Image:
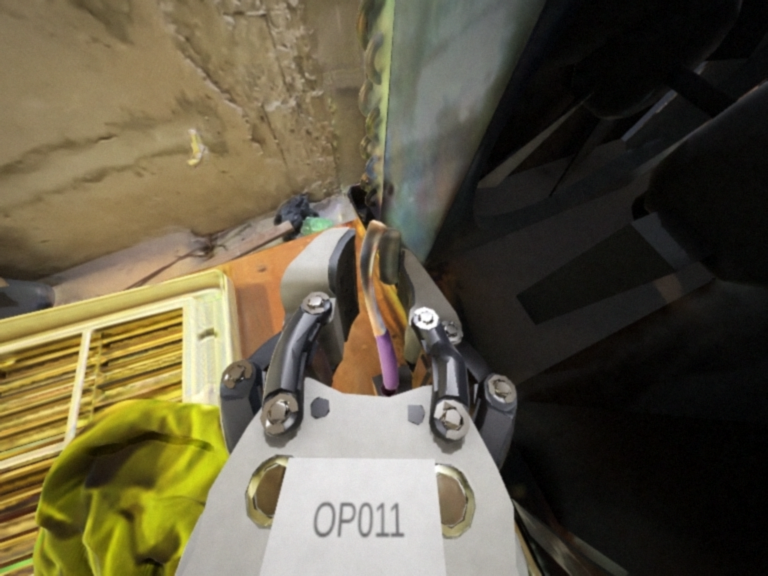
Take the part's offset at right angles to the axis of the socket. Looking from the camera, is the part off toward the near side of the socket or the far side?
Far side
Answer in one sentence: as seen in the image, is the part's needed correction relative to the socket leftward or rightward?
Its needed correction is leftward.
